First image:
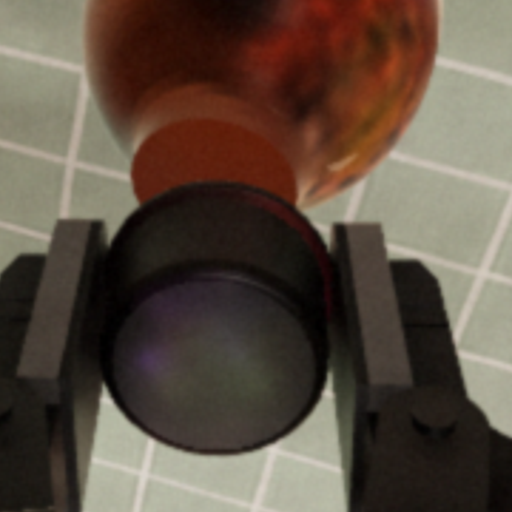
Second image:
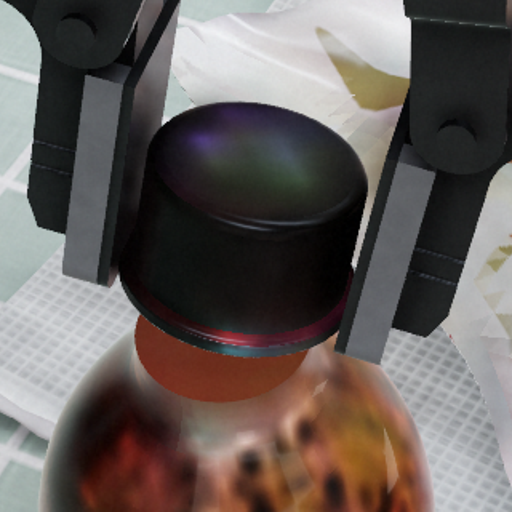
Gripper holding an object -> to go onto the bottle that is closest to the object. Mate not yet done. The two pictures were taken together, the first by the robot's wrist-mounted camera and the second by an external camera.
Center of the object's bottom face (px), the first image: (218, 282)
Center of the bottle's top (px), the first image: (213, 186)
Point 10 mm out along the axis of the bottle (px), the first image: (200, 229)
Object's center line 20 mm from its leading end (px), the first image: (212, 363)
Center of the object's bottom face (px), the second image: (236, 279)
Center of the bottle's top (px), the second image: (223, 331)
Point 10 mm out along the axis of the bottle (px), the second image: (219, 287)
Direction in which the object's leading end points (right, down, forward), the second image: [-0.17, 0.81, 0.57]
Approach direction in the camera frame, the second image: [0.02, 0.70, 0.72]
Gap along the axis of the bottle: 16.7 mm
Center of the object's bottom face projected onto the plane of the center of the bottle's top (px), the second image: (242, 354)
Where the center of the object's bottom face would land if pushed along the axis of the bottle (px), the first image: (237, 207)
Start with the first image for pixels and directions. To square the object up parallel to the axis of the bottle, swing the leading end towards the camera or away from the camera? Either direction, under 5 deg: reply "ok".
Towards
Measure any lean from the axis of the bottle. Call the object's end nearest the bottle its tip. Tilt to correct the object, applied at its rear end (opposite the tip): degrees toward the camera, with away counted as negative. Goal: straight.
-14°
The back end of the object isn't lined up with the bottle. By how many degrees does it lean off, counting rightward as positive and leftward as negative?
+5°
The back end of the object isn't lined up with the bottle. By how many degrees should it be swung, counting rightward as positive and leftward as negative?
-5°
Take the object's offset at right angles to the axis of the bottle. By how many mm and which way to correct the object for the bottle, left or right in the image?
4.5 mm left
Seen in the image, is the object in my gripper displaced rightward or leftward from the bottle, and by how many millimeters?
Rightward, 4.5 mm
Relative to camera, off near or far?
Far
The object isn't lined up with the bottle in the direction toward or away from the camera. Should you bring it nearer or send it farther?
Nearer
